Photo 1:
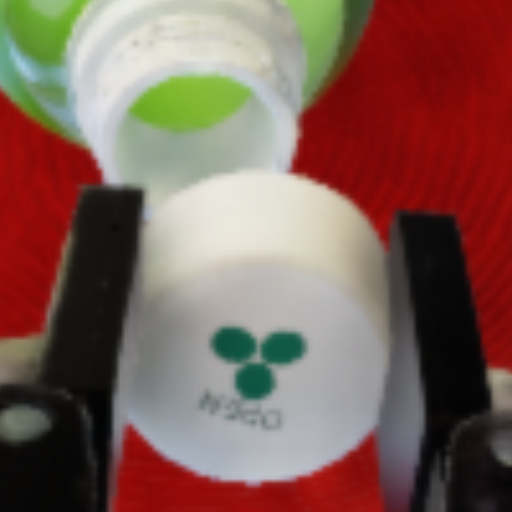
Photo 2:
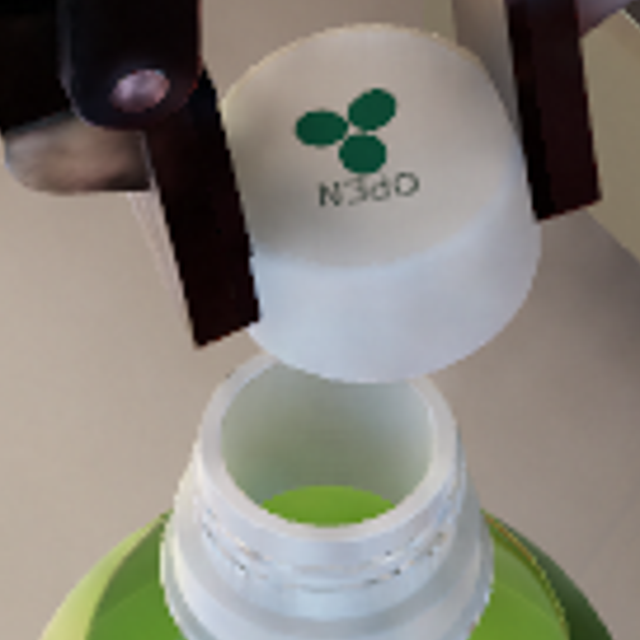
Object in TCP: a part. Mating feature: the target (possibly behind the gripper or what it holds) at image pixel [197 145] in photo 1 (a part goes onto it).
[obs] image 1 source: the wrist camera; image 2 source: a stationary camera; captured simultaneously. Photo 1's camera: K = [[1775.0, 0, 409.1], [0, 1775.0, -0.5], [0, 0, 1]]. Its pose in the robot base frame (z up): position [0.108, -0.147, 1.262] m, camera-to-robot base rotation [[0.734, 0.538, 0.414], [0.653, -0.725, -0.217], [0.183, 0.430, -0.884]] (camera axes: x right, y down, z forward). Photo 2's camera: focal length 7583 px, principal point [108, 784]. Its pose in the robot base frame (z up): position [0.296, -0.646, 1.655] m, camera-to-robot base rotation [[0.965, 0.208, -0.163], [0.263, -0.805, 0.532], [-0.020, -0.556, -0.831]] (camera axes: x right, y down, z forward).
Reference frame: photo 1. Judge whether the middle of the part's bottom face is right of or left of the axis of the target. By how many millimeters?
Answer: Right, 4.3 mm
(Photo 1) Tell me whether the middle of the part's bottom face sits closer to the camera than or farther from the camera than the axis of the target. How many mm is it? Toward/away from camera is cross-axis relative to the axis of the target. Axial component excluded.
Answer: Farther, 2.3 mm
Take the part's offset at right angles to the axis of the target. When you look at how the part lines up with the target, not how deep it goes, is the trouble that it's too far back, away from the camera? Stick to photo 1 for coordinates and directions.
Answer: Yes
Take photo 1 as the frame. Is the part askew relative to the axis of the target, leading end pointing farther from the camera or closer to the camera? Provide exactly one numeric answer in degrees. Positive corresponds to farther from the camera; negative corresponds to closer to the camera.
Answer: 2.0
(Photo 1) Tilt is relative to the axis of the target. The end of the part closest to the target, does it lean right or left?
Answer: It leans right.
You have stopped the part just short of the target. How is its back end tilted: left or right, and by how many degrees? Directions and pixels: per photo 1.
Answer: Left, 6.7°
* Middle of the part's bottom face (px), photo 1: [258, 281]
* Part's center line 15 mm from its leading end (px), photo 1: [256, 361]
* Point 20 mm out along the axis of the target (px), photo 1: [211, 232]
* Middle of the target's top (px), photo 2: [327, 438]
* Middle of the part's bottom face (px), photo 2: [381, 257]
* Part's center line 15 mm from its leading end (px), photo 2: [363, 162]
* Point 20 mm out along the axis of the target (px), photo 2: [328, 312]
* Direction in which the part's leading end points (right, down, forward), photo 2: [0.14, 0.52, 0.84]
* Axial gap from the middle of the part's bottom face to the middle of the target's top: 28.1 mm
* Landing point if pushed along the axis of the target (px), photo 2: [378, 435]
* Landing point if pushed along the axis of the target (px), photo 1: [234, 155]
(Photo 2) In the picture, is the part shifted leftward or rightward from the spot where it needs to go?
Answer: It's shifted rightward.
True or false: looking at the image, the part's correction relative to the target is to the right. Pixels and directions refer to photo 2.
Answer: False
